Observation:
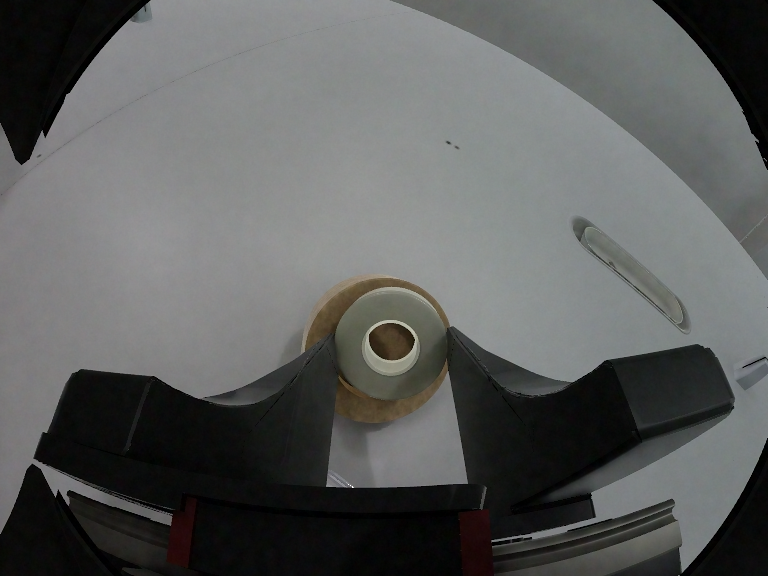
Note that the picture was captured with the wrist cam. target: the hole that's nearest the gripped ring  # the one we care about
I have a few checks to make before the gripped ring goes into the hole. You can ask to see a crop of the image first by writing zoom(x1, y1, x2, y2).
zoom(260, 190, 500, 430)
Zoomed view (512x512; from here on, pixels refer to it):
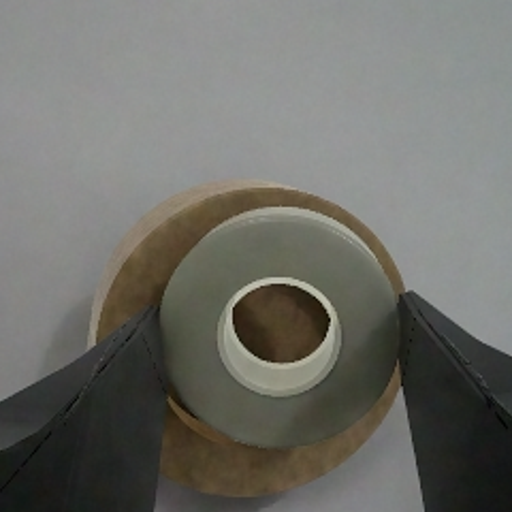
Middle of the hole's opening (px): (261, 352)
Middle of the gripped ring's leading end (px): (281, 316)
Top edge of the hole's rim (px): (261, 249)
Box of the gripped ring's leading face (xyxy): [172, 206, 391, 418]
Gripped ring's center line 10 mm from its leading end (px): (280, 327)
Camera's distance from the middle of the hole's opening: 17.8 cm
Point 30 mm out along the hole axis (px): (300, 398)
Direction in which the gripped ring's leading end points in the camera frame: [0.05, -0.10, 0.99]
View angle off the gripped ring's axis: 13.7°
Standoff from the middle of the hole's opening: 12 mm
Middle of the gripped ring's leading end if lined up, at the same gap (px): (275, 369)
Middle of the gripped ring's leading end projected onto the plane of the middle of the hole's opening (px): (266, 302)
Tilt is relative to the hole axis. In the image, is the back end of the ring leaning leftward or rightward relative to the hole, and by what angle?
Leftward, 17.5°
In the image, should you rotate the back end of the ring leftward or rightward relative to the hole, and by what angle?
Rightward, 17.5°
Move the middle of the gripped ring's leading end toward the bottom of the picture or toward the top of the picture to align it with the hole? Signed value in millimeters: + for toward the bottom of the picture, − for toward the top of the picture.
12
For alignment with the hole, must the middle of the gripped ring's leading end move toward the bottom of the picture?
Yes
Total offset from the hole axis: 12 mm
